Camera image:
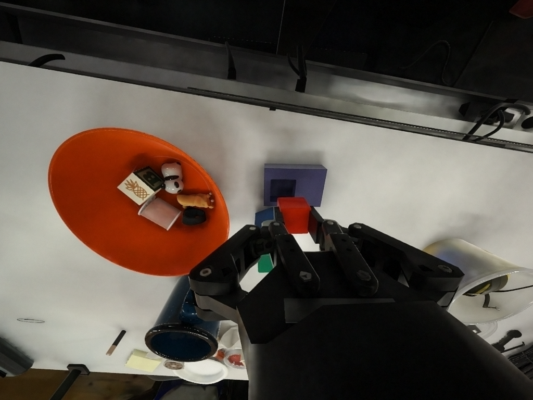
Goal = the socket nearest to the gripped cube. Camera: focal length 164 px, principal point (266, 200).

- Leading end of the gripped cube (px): (290, 208)

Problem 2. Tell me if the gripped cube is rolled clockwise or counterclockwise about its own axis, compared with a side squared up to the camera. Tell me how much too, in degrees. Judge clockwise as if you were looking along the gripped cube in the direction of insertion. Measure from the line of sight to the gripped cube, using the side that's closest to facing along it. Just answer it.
21° clockwise
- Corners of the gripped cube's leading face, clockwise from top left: (277, 197), (304, 196), (302, 220), (276, 220)

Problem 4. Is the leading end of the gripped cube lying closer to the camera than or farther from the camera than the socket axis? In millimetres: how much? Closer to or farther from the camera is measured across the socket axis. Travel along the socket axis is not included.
11.7 mm farther

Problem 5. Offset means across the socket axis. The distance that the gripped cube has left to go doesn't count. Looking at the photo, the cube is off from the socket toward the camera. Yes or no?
No

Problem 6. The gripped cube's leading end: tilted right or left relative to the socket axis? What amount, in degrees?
2° left
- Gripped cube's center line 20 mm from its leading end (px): (293, 217)
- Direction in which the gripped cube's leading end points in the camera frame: [-0.03, -0.38, 0.92]
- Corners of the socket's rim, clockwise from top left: (270, 179), (296, 179), (294, 202), (269, 201)
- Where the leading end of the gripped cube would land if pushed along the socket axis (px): (287, 198)
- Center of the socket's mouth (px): (282, 191)

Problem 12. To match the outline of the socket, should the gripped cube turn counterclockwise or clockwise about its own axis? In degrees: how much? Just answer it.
1° clockwise

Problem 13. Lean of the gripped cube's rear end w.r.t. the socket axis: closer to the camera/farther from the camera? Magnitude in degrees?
4° closer

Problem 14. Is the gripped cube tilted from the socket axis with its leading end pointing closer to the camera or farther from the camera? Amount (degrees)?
4° farther
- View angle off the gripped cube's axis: 27°
